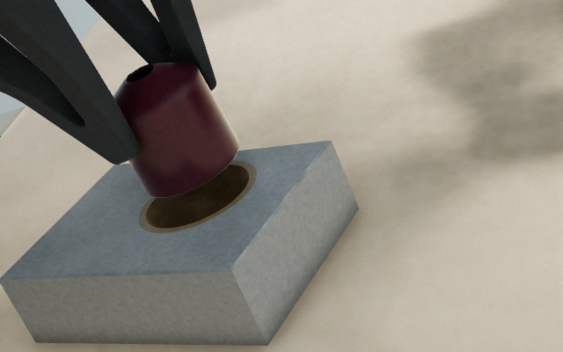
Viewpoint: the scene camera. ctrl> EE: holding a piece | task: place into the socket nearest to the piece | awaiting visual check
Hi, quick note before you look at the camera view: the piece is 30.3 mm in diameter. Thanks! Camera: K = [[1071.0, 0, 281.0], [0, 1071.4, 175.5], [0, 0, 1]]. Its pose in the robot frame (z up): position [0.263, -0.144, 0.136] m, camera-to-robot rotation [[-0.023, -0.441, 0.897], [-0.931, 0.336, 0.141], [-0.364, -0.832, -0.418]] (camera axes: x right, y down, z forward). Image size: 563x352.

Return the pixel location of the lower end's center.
(192, 165)

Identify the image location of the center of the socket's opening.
(197, 195)

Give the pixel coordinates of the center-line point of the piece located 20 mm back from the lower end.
(160, 108)

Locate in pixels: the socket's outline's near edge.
(207, 216)

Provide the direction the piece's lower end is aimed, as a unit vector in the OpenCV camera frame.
[0.41, 0.79, 0.45]

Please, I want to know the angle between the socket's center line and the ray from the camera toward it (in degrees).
66.2

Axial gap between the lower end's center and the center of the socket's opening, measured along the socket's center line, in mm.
6 mm

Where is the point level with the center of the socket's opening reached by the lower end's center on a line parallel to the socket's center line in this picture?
(200, 183)

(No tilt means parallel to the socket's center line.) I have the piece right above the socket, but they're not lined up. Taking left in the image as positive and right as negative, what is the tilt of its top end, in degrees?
3.7°

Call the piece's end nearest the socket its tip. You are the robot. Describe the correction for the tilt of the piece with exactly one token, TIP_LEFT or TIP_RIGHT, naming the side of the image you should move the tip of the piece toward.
TIP_LEFT

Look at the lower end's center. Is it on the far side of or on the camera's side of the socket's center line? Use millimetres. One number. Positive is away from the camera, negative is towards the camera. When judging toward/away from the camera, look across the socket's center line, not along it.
+7

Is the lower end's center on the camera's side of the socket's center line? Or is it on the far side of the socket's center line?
Far side

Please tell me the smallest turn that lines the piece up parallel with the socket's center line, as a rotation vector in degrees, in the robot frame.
[3, 2, 0]

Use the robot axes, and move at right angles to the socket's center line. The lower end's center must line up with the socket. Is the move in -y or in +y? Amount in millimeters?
1 mm +y

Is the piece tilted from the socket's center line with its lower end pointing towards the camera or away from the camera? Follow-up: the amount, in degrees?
1.6 deg away

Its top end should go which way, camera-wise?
Away from the camera.

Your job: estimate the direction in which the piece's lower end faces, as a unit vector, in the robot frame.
[0.04, -0.06, -1.00]

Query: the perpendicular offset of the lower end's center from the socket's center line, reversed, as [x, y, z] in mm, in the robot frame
[-7.2, 0.7, 0.0]

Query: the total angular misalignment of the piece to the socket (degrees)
4.0
